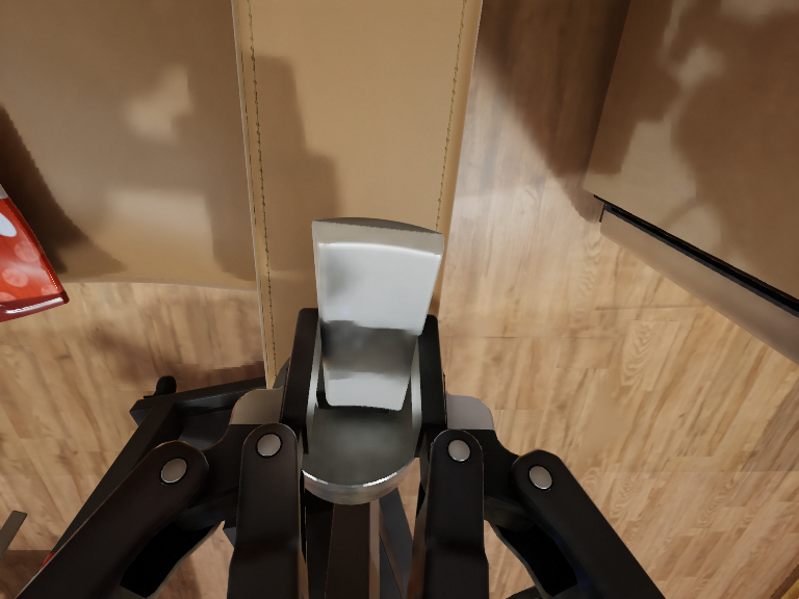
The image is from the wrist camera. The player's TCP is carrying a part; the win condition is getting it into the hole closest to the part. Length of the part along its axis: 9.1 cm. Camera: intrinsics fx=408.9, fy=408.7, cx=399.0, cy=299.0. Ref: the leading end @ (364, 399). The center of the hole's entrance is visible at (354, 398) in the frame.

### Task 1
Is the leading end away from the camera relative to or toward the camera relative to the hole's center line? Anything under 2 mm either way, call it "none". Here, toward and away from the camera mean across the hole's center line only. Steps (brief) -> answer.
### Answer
Leading end at (364, 399), hole at (354, 398)
Gap along the axis ≈ 9.1 mm
Pushed straight in, it lands at (364, 407)
Its miss has a component of 8.8 px toward the camera
Scale that way ≈ 2.29 px/mm
Offset = 8.8 / 2.29 = 3.8 mm
Final answer: toward
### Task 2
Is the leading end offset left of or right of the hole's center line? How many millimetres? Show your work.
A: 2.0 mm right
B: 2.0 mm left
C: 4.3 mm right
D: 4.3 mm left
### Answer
Leading end at (364, 399), hole at (354, 398)
Gap along the axis ≈ 9.1 mm
Pushed straight in, it lands at (364, 407)
Its miss has a component of 10.3 px right
Scale that way ≈ 2.37 px/mm
Offset = 10.3 / 2.37 = 4.3 mm
Final answer: C
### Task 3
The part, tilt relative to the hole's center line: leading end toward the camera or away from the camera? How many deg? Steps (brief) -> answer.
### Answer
Leading end at (364, 399)
50 mm back along its center line: (370, 330)
If it were straight, that would be at (369, 339)
The difference has a component of 9.6 px away from the camera
At about 2.87 px/mm, that's 9.6 / 2.87 = 3.3 mm
Its tail end leans asin(3.3 / 50) = 4° that way, so its leading end points toward the camera
Final answer: 4° toward
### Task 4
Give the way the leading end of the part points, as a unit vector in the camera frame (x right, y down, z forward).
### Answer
[-0.10, 0.62, 0.78]
